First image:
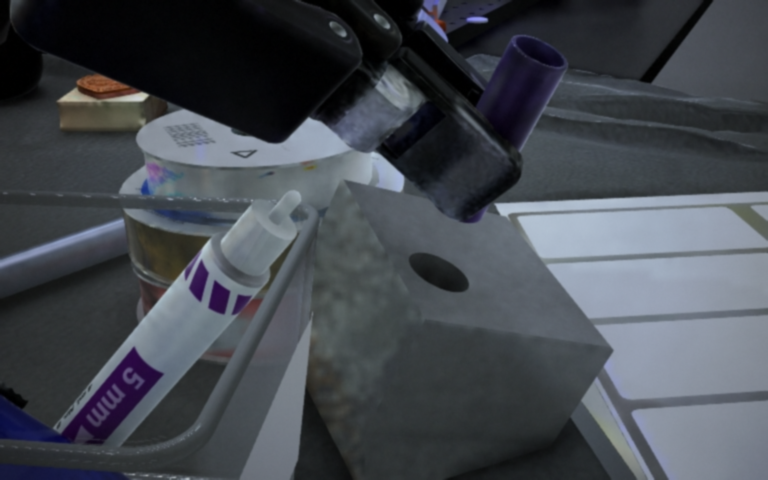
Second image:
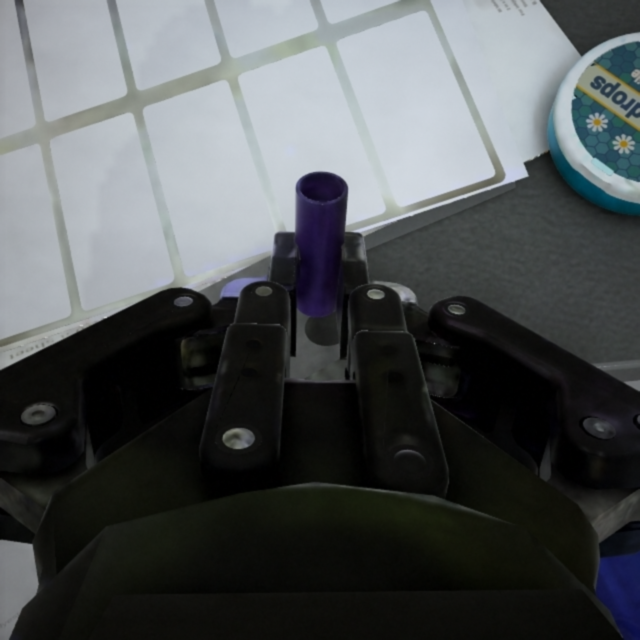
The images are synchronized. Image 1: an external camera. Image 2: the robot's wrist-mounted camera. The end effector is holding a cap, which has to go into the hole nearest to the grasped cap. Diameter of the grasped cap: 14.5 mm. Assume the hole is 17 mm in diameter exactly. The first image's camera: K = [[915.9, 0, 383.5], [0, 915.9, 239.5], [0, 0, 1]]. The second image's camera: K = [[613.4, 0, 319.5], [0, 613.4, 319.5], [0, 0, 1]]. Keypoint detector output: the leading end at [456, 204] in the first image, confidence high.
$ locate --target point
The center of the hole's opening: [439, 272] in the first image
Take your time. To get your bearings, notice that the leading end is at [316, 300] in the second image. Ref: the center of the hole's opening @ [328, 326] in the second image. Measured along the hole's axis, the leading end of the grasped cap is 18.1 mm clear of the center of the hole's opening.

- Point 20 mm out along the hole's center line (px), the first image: [473, 207]
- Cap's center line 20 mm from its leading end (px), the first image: [491, 141]
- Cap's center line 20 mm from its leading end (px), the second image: [318, 255]
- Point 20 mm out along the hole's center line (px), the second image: [320, 287]
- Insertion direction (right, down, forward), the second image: [0.14, 0.64, 0.76]
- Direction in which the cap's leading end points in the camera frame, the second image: [-0.03, 0.64, 0.76]
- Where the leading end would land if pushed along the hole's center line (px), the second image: [324, 335]
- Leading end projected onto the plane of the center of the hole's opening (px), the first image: [426, 262]
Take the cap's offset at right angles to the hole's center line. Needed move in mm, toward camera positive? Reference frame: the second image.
-3.6 mm
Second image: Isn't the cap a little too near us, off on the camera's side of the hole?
Yes
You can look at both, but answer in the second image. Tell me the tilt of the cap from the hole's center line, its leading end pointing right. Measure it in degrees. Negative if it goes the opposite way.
-10
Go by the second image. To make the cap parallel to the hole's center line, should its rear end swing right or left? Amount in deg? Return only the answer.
10° left
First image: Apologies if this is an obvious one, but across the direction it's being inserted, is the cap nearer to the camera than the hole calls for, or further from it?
further
